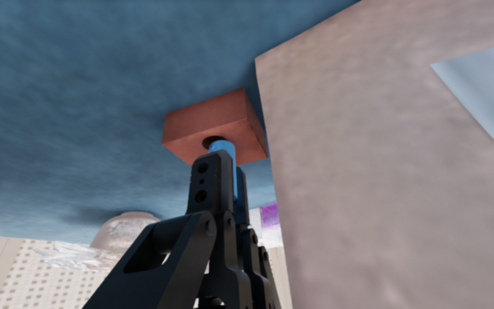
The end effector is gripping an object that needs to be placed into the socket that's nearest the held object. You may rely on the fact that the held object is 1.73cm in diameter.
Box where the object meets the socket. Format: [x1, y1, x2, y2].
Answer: [170, 90, 270, 190]
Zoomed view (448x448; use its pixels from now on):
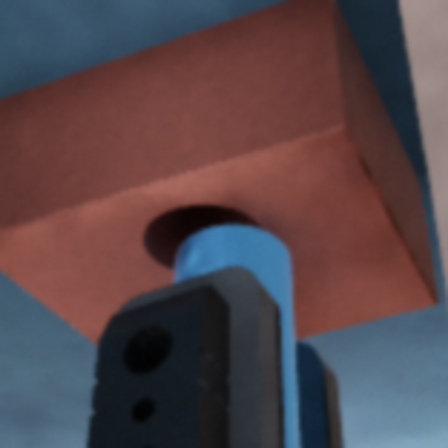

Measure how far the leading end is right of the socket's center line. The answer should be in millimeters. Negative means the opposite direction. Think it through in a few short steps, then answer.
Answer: Leading end at [233, 260], socket at [204, 241]
Gap along the axis ≈ 3.6 mm
Pushed straight in, it lands at [232, 241]
Its miss has a component of 28.2 px right
Scale that way ≈ 6.6 px/mm
Offset = 28.2 / 6.6 = 4.3 mm
=> 4.3

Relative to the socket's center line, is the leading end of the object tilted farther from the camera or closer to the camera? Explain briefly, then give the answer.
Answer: If it were straight, the object would be seen about 56° from end-on
It's seen about 51° from end-on
Its back end leans 56 - 51 = 5° closer to the camera, so its leading end points farther from the camera
=> Farther

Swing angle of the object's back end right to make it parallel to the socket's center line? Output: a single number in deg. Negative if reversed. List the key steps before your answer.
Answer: Leading end at [233, 260]
10 mm back along its center line: [233, 315]
If it were straight, that would be at [234, 318]
The difference has a component of 1.6 px left
At about 6.95 px/mm, that's 1.6 / 6.95 = 0.2 mm
Its back end leans asin(0.2 / 10) = 1° that way, so its leading end points right
=> 1
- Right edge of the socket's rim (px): [265, 240]
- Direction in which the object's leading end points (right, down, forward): [-0.07, -0.80, 0.60]
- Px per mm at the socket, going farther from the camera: 3.8
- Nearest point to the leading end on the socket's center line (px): [204, 261]
